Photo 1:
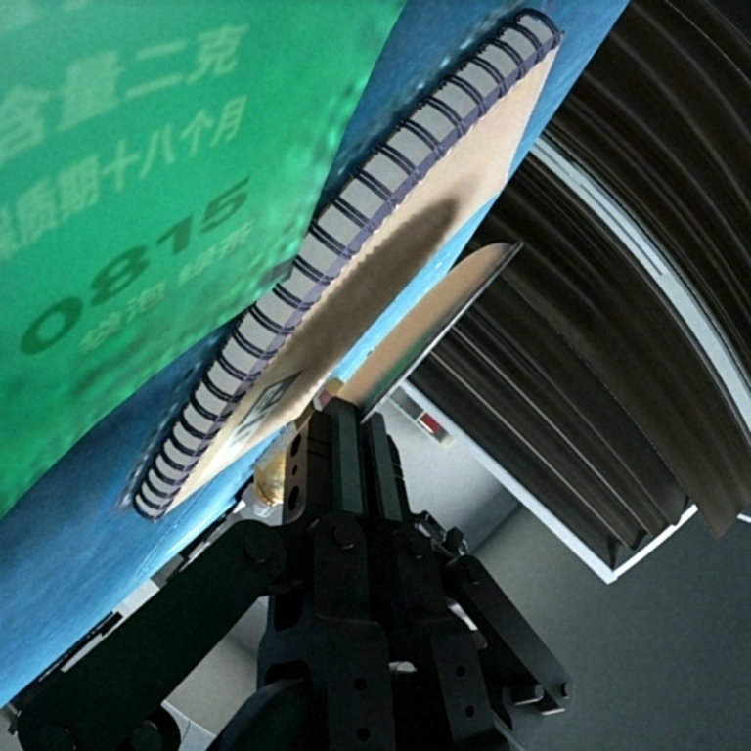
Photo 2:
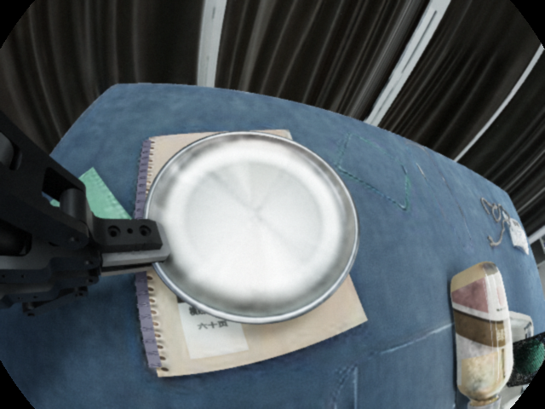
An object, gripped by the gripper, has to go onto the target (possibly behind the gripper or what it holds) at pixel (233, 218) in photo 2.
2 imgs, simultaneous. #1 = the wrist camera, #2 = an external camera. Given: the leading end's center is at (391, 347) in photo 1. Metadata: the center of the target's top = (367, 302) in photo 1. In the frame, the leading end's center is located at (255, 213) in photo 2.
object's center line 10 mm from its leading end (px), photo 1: (408, 362)
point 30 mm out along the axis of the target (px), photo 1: (421, 351)
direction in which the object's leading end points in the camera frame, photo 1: [-0.74, -0.67, 0.06]
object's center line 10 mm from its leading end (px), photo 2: (257, 205)
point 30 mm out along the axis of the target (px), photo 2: (237, 194)
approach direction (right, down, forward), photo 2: [-0.23, 0.54, 0.81]
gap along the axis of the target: 19.4 mm
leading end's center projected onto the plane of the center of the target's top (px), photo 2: (251, 227)
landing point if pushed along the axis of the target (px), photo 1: (359, 317)
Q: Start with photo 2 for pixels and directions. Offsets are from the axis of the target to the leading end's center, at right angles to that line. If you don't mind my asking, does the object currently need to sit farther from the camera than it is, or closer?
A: farther
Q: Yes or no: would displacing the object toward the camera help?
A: No
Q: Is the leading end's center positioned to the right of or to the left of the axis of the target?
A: right
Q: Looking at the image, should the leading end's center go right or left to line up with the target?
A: left
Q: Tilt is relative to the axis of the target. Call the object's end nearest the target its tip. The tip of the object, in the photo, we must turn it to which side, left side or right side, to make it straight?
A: left
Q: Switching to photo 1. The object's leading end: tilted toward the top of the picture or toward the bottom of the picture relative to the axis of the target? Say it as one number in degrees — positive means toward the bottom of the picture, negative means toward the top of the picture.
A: +1
